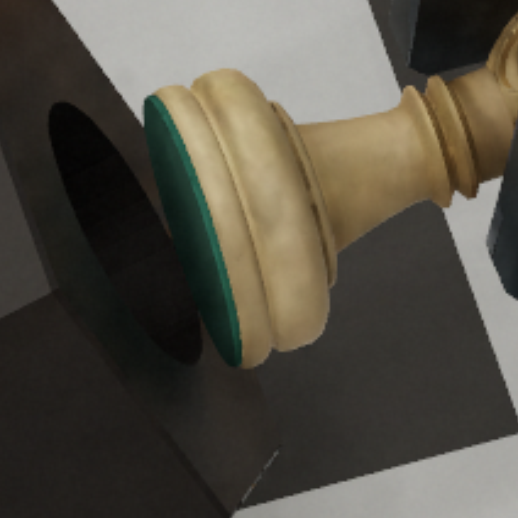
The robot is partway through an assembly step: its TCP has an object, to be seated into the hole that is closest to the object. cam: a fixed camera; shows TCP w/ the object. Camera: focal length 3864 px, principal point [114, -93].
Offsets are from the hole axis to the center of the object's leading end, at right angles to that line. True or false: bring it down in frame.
False

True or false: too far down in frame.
True

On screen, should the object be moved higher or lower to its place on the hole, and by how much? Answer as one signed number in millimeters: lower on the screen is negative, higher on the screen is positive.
+3 mm

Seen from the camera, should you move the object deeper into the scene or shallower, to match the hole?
Deeper

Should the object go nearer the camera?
No

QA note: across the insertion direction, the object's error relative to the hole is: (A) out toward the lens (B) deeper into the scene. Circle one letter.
A

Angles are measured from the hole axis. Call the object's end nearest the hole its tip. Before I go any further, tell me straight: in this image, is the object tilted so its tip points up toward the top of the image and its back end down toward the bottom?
Yes

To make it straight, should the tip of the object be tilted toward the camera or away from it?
The tip should be tilted 20° away from the camera.

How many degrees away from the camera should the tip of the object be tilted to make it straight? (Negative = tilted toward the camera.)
20°

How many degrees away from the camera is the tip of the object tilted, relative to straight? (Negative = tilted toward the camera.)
-20°
